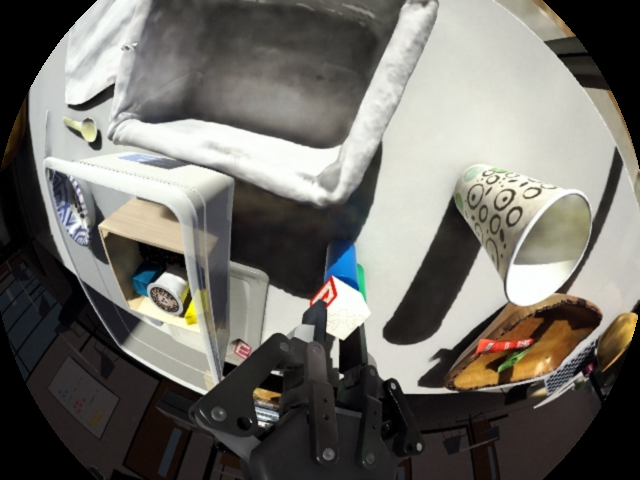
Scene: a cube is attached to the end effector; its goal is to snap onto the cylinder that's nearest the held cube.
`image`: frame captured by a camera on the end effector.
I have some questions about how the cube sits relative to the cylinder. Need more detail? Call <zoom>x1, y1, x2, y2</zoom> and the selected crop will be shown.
<zoom>280, 270, 380, 370</zoom>
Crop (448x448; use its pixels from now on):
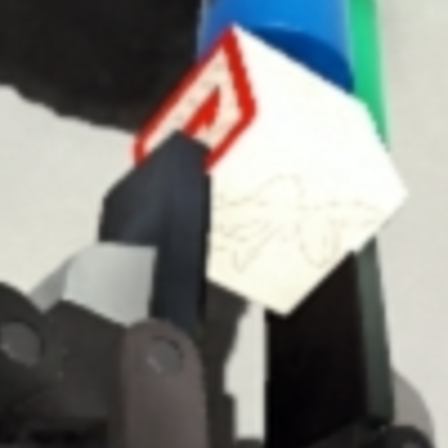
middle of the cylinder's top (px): (274, 87)
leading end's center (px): (248, 124)
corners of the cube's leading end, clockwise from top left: (231, 21), (364, 102), (264, 215), (131, 144)
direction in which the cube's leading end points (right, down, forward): [-0.08, -0.30, 0.95]
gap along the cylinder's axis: 8 mm
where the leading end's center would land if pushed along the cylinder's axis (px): (250, 96)

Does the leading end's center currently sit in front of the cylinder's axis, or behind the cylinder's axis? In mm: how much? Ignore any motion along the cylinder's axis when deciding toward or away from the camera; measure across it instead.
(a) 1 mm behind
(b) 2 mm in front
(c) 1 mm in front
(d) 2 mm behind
d

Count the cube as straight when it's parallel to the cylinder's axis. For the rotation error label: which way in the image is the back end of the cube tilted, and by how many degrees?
Right, 10°

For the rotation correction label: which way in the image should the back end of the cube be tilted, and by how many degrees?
Left, 10°

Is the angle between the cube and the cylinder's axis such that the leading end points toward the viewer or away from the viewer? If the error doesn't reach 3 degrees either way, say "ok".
away
